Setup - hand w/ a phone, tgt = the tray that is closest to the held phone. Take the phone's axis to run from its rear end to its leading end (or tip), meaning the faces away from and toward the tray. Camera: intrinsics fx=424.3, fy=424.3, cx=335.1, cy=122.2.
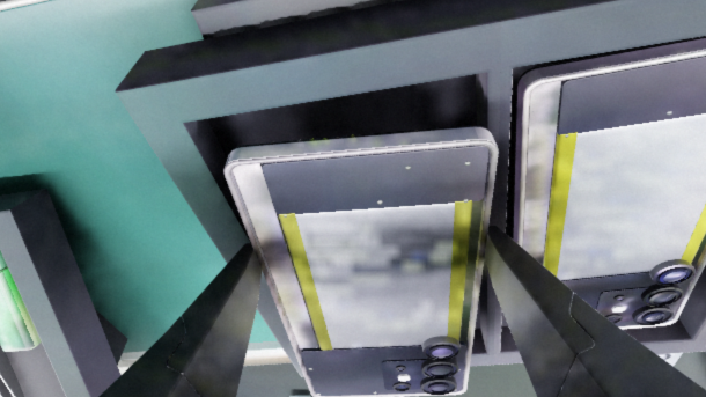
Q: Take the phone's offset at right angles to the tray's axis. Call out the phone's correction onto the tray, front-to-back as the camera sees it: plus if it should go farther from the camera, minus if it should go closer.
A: -4 mm

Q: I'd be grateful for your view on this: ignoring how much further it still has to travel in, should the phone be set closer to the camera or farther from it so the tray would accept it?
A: closer

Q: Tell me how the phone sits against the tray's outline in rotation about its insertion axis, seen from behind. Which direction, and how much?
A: Clockwise, 5 degrees

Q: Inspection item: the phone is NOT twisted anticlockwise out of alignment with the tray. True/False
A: True
